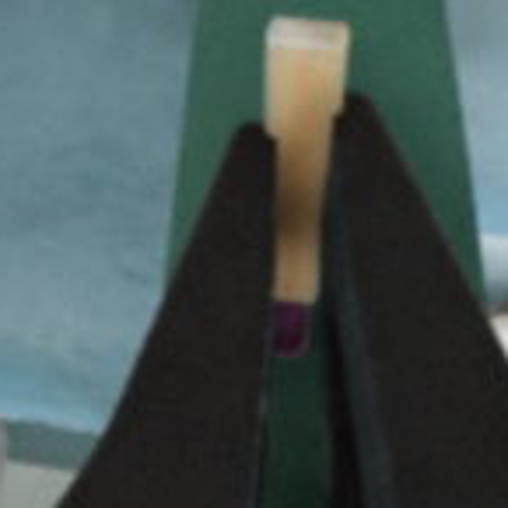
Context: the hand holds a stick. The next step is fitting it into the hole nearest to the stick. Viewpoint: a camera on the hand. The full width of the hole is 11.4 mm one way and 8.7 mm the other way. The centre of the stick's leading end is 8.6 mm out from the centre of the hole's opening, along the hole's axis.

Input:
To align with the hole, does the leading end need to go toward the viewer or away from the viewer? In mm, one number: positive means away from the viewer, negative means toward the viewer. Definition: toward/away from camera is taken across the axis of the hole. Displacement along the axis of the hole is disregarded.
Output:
0.5
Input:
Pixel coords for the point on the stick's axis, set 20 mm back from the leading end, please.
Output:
x=297, y=204
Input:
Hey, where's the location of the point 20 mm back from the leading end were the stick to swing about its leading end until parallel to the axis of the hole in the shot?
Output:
x=292, y=197
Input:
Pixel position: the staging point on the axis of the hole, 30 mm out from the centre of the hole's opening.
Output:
x=246, y=186
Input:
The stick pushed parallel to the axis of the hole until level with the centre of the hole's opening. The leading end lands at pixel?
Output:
x=291, y=321
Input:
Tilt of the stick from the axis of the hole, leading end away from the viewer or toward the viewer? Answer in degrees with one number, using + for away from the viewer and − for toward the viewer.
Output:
2
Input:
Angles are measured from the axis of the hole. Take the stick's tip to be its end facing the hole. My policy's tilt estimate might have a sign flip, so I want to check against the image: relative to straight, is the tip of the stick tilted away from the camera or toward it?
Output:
The tip is tilted away from the camera.
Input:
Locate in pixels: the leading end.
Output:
x=291, y=291
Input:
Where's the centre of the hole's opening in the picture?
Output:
x=256, y=318
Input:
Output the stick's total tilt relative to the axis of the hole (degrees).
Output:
2°
